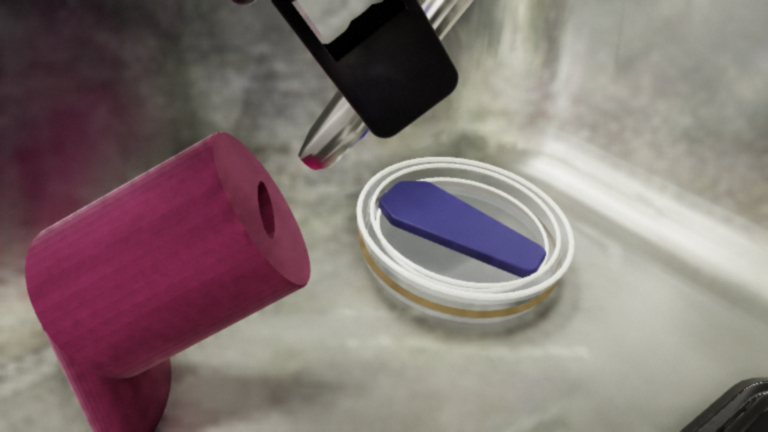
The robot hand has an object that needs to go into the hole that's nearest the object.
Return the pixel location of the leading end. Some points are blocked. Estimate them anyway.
[307, 161]
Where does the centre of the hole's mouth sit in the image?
[266, 208]
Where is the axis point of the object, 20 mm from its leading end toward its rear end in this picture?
[360, 100]
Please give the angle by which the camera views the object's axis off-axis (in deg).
71.7
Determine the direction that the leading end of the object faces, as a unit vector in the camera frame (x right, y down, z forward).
[-0.66, 0.69, 0.29]
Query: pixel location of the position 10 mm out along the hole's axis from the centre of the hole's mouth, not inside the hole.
[299, 190]
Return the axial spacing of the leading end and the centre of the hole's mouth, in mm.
16.3
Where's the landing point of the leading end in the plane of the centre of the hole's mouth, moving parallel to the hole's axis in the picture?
[251, 192]
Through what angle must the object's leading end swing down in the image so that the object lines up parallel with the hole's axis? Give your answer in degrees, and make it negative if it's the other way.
-18.9
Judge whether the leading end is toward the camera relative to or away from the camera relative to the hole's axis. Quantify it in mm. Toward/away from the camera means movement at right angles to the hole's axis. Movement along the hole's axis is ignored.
4.5 mm toward
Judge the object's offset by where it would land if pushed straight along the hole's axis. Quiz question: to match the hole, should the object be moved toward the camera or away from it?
Away from it
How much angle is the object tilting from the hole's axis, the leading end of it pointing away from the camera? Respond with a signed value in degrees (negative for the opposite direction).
10.0
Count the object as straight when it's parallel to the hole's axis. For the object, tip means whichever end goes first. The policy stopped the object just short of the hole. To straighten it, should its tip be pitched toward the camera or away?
Its tip should be pitched toward the camera.
